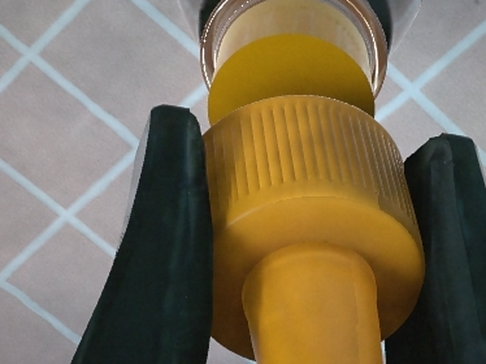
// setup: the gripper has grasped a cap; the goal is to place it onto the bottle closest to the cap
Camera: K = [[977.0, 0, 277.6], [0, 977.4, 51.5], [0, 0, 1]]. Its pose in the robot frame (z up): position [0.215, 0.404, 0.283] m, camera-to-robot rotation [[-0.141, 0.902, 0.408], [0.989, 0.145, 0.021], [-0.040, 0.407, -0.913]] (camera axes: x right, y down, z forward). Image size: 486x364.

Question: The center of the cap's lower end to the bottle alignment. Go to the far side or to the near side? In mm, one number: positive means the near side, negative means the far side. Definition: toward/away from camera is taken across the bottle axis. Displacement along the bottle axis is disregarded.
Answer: 4.9
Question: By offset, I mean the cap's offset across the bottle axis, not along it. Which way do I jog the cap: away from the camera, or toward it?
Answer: toward
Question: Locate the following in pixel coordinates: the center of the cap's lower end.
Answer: (292, 186)
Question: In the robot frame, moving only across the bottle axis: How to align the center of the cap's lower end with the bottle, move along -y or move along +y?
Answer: -y
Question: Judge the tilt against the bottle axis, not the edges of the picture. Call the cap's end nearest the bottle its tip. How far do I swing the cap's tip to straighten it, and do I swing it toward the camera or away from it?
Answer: 7°, away from the camera
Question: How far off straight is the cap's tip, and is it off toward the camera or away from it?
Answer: 7°, toward the camera
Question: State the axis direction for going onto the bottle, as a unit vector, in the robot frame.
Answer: [0.00, 0.00, -1.00]
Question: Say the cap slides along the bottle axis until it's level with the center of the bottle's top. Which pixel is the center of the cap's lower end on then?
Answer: (294, 139)
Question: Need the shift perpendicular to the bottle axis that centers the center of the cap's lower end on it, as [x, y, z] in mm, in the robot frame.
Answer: [-4.8, -1.3, 0.0]
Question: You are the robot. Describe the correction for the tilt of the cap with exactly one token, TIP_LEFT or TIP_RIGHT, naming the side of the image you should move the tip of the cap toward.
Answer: TIP_RIGHT
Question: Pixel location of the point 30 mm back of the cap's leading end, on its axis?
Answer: (317, 353)
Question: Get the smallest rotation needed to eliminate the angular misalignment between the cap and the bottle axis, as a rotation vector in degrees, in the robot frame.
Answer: [8, -6, 0]
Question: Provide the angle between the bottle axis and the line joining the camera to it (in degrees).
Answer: 28°
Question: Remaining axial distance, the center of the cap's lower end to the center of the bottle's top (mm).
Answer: 13.4 mm
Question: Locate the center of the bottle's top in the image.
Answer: (290, 111)
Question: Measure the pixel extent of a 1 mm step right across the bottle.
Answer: 6.6
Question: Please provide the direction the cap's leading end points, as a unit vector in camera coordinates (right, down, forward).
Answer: [-0.08, -0.52, 0.85]
